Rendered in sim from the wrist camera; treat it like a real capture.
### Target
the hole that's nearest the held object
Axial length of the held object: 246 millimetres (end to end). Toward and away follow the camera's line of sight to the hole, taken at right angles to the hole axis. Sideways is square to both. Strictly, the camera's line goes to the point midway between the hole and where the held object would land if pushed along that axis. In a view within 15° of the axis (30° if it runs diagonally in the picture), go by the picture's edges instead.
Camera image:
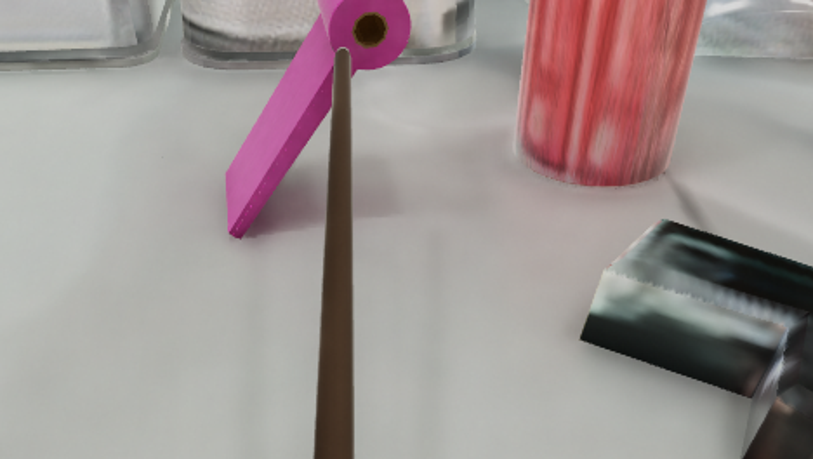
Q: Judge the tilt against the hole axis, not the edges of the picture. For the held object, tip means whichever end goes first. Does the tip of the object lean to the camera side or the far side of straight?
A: It leans to the camera side, by 6°.
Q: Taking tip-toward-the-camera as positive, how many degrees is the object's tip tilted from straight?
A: 6 degrees
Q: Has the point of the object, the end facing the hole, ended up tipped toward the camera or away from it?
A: Toward the camera
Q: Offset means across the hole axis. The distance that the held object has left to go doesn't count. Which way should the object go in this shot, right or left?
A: It should go right.
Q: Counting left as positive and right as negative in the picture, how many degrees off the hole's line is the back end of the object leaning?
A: 10°
